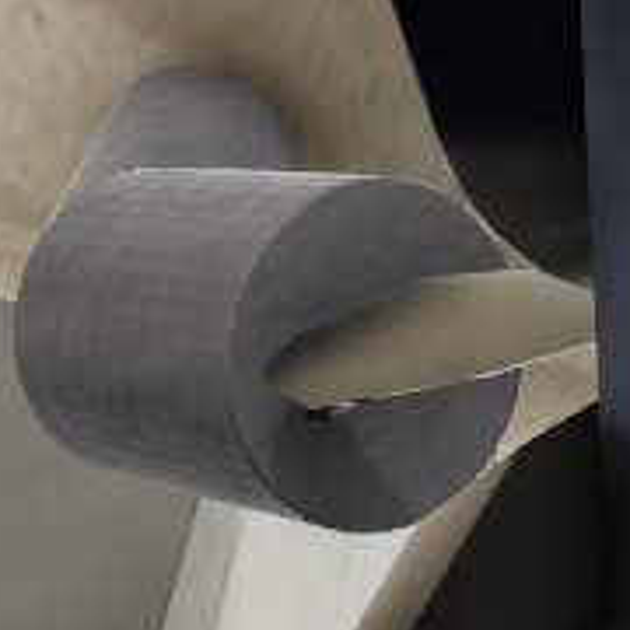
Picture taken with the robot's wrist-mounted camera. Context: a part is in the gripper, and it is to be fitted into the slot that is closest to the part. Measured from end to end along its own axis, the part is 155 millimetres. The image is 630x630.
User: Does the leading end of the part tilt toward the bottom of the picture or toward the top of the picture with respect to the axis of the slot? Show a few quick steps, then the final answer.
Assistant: Leading end at (287, 355)
30 mm back along its center line: (474, 328)
If it were straight, that would be at (461, 382)
The difference has a component of 55.3 px toward the top of the picture
At about 12.22 px/mm, that's 55.3 / 12.22 = 4.5 mm
Its back end leans asin(4.5 / 30) = 9° that way, so its leading end points toward the bottom of the picture
Final answer: down
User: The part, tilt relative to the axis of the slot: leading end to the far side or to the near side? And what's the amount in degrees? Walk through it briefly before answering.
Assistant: If it were straight, the part would be seen about 30° from end-on
It's seen about 32° from end-on
Its back end leans 32 - 30 = 2° to the far side, so its leading end points to the near side
Final answer: 2° to the near side
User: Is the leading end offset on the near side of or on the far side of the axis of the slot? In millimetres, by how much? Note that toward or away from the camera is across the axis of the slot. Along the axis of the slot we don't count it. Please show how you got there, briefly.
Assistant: Leading end at (287, 355), slot at (381, 353)
Gap along the axis ≈ 3.4 mm
Pushed straight in, it lands at (269, 352)
Its miss has a component of 110.8 px to the near side
Scale that way ≈ 9.08 px/mm
Offset = 110.8 / 9.08 = 12.2 mm
Final answer: 12.2 mm to the near side
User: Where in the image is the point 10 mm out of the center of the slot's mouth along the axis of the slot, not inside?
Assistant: (436, 361)
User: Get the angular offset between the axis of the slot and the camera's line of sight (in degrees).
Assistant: 31
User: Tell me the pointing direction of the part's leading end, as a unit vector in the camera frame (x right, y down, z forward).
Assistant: [-0.60, 0.26, 0.76]
